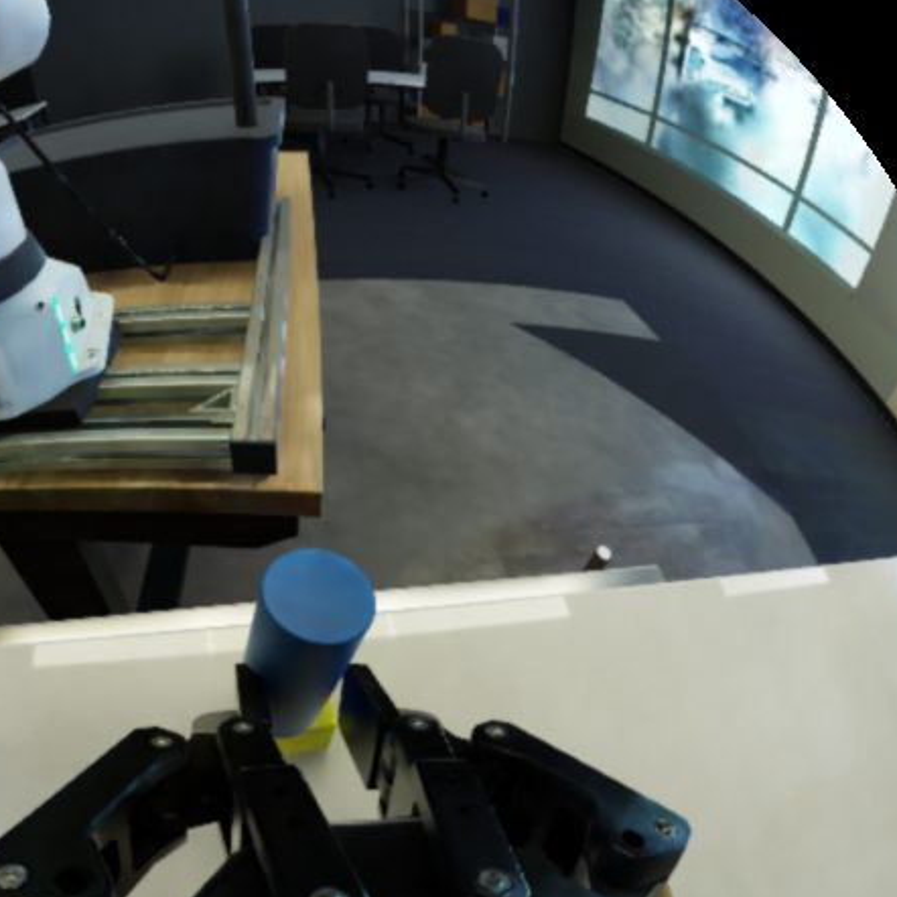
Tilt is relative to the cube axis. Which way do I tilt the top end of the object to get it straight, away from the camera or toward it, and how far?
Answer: Toward the camera, 4.0 degrees
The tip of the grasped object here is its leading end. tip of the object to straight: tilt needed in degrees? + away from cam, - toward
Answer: +4.0°
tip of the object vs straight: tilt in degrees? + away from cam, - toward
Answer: -4.0°
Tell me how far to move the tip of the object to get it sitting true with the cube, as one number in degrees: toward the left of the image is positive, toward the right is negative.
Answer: -9.8°
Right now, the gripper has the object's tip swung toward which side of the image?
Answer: Left
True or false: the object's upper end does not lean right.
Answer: false
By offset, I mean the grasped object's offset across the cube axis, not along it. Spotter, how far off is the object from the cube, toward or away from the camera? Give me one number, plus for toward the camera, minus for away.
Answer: +4 mm
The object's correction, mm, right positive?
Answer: 4 mm
